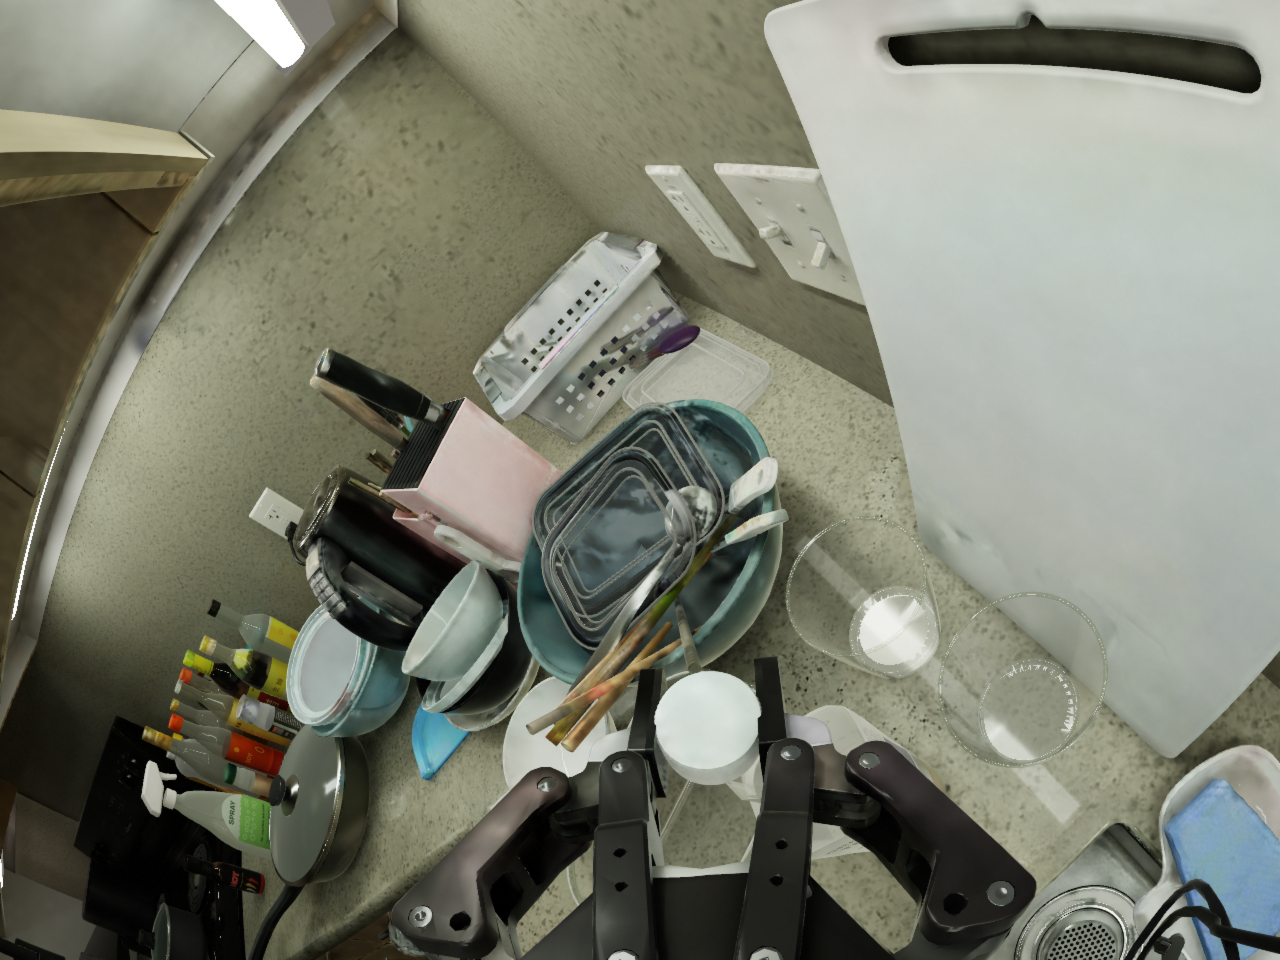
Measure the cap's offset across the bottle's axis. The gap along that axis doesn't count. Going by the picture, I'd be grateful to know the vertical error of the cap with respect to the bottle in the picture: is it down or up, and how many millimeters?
Up, 5.4 mm
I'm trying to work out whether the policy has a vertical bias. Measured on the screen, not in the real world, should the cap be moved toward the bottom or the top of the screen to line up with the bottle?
Bottom
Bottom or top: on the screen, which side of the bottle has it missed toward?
top
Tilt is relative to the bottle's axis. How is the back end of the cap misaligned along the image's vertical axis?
Tilted up
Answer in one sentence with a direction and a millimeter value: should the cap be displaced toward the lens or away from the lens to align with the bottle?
It should be displaced 4.2 mm away from the lens.
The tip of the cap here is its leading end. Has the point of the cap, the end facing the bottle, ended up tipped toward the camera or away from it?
Away from it
